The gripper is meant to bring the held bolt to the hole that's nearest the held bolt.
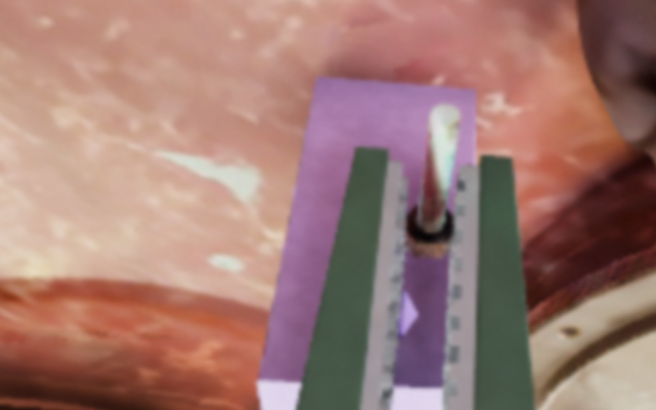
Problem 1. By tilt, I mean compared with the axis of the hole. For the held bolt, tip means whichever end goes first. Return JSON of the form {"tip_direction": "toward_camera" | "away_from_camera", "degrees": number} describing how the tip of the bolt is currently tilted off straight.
{"tip_direction": "toward_camera", "degrees": 3.6}

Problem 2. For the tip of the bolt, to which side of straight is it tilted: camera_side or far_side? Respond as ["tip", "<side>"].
["tip", "camera_side"]

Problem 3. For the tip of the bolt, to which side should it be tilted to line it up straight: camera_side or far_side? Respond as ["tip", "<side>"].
["tip", "far_side"]

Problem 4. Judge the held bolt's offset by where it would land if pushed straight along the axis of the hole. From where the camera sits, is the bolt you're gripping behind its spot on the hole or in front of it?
Behind

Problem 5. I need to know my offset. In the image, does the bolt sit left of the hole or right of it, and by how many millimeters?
Right of it, 5.5 mm
